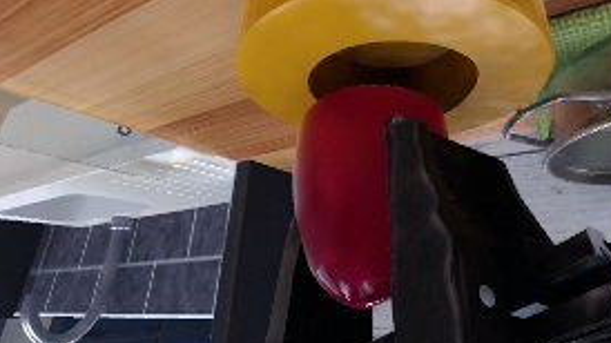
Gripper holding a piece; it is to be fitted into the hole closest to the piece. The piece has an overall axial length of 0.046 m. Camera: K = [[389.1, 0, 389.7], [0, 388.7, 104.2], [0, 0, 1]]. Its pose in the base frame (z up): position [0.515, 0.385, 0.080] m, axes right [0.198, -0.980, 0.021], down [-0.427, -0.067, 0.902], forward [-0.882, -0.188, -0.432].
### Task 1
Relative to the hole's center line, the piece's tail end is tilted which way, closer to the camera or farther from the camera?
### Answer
closer
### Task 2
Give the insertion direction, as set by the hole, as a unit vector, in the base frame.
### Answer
[0.00, 0.00, -1.00]
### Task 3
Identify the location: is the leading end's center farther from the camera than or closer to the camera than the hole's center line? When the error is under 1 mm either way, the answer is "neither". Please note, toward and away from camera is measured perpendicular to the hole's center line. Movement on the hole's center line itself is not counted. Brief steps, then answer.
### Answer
Leading end at (374, 139), hole at (394, 89)
Gap along the axis ≈ 7.5 mm
Pushed straight in, it lands at (374, 115)
Its miss has a component of 25.1 px farther from the camera
Scale that way ≈ 1.6 px/mm
Offset = 25.1 / 1.6 = 15.7 mm
Final answer: farther
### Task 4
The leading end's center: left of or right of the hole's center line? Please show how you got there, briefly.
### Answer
Leading end at (374, 139), hole at (394, 89)
Gap along the axis ≈ 7.5 mm
Pushed straight in, it lands at (374, 115)
Its miss has a component of 20.3 px left
Scale that way ≈ 3.68 px/mm
Offset = 20.3 / 3.68 = 5.5 mm
Final answer: left
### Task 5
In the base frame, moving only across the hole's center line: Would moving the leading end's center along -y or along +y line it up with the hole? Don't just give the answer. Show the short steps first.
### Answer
Move right ≈ 5.5 mm, along [0.19, -0.98, 0.00]
Move farther from the camera ≈ -15.7 mm, along [-0.98, -0.19, 0.00]
y: 5.5 × -0.98 + -15.7 × -0.19 = -2.4 mm
Final answer: -y
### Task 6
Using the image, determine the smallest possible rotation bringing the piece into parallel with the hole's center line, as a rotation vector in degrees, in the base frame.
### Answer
[3, -20, 0]
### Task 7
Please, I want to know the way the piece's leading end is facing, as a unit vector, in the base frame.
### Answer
[-0.35, -0.04, -0.94]
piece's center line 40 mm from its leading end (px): (378, 285)
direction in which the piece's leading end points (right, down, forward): [-0.05, -0.69, 0.72]
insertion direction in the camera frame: [-0.02, -0.90, 0.43]
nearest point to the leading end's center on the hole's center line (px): (395, 116)
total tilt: 20°
